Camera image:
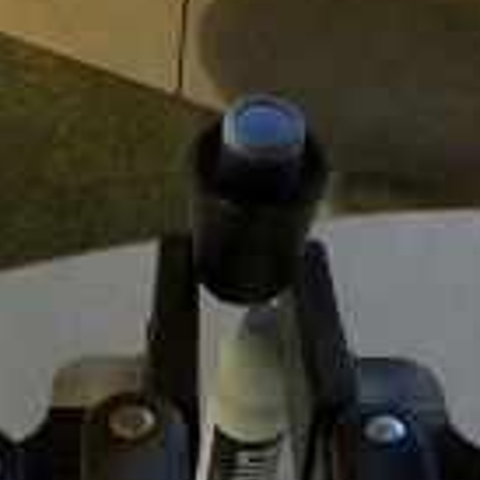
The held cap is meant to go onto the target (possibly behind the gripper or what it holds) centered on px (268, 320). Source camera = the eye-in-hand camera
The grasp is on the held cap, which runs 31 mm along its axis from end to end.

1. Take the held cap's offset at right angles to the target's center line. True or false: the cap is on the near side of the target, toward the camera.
True
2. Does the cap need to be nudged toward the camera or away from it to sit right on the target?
Away from it
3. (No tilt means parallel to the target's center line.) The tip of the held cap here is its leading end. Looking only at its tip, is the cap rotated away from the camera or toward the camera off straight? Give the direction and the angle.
Away from the camera, 5.7°
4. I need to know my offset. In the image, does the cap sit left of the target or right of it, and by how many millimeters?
Left of it, 5 mm
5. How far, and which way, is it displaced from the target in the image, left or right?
5 mm left
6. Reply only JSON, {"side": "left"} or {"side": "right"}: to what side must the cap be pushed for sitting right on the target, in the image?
{"side": "right"}
